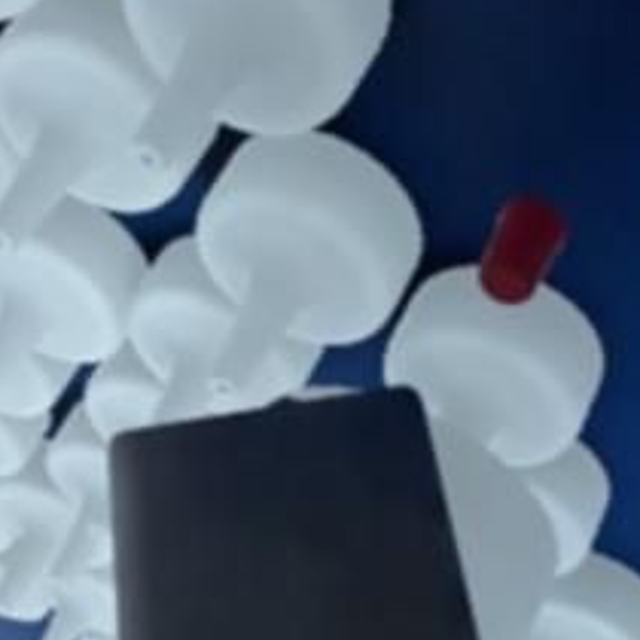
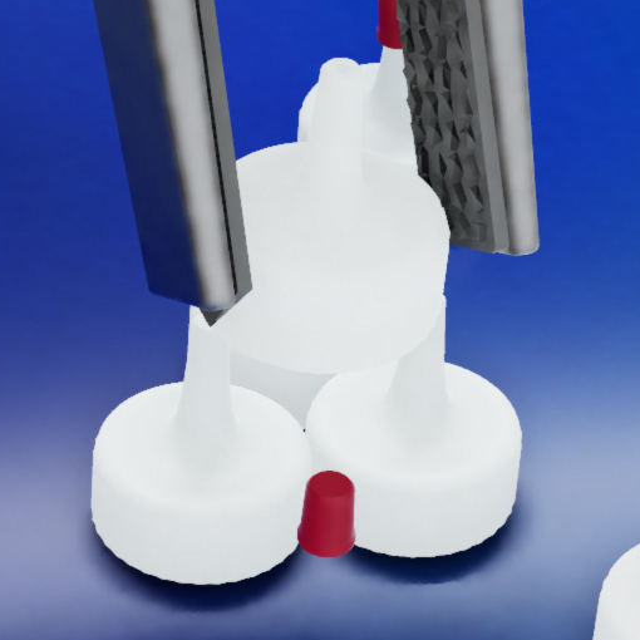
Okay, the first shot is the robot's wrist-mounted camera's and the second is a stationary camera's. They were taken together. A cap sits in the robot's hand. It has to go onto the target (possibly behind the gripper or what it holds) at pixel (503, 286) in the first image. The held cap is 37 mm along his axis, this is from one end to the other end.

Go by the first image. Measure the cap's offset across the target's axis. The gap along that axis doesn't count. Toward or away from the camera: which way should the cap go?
Away from the camera
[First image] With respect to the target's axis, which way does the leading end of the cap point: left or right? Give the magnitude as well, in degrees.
Right, 3°
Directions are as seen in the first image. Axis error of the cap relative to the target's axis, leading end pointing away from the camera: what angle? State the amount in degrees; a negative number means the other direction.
-1
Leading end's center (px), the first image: [401, 502]
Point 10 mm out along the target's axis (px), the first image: [472, 351]
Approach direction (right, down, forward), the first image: [0.39, -0.79, 0.47]
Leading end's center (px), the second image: [317, 292]
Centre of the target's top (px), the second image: [330, 484]
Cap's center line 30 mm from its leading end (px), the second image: [337, 114]
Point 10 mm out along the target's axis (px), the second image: [335, 428]
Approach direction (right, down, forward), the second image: [-0.04, 0.77, 0.64]
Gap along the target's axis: 34 mm
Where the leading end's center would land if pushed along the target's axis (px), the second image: [302, 483]
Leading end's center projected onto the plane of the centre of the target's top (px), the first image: [515, 264]
